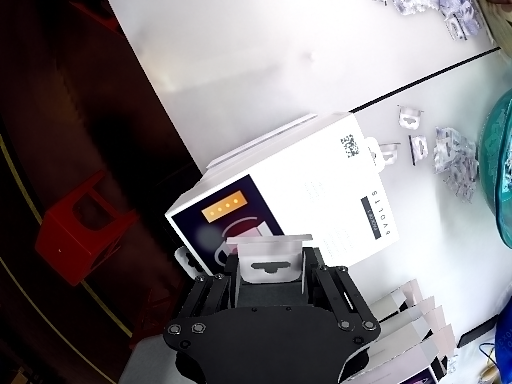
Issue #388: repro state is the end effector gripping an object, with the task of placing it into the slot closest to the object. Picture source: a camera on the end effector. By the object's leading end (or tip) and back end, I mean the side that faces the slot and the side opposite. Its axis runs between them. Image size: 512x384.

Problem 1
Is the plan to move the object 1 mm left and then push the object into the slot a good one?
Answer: No. That move goes the wrong way. Move the object 1 mm right. Then push it straight in.
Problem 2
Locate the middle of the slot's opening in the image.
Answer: (272, 283)
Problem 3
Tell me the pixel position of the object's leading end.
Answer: (271, 282)
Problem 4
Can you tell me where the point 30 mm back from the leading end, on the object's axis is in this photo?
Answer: (269, 243)
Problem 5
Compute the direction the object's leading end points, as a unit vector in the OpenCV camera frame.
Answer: [0.06, 0.95, 0.29]
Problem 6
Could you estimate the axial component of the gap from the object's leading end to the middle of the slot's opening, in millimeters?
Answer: 1 mm
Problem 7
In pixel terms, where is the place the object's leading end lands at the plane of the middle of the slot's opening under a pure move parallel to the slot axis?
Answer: (271, 282)
